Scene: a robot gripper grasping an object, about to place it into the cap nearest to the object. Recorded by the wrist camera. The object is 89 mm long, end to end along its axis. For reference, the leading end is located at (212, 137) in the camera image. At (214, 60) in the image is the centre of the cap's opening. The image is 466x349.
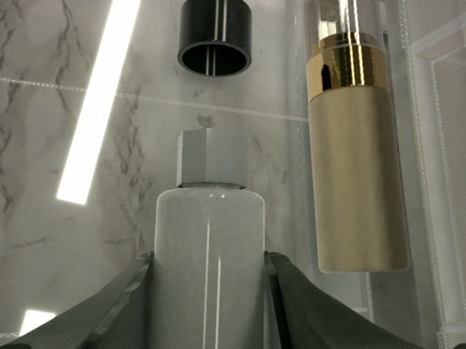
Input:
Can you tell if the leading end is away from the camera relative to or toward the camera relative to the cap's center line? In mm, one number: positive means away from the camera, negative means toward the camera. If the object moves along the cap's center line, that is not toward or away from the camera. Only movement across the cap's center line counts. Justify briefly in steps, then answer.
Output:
Leading end at (212, 137), cap at (214, 60)
Gap along the axis ≈ 34.3 mm
Pushed straight in, it lands at (215, 42)
Its miss has a component of 18.1 px toward the camera
Scale that way ≈ 1.41 px/mm
Offset = 18.1 / 1.41 = 12.8 mm
=> -12.8

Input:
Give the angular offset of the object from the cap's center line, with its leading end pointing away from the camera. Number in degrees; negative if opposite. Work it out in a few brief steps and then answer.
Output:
If it were straight, the object would be seen about 71° from end-on
It's seen about 75° from end-on
Its rear end leans 75 - 71 = 4° away from the camera, so its leading end points toward the camera
=> -4

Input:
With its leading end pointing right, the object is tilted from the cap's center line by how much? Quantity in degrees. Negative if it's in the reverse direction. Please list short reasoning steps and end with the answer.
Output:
Leading end at (212, 137)
50 mm back along its center line: (208, 294)
If it were straight, that would be at (206, 295)
The difference has a component of 1.4 px right
At about 3.3 px/mm, that's 1.4 / 3.3 = 0.4 mm
Its rear end leans asin(0.4 / 50) = 0° that way
=> 0

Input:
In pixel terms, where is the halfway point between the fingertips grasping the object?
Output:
(208, 250)

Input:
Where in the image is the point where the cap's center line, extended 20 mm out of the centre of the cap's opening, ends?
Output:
(212, 110)

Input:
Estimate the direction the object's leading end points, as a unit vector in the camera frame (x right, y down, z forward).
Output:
[0.02, -0.98, 0.17]
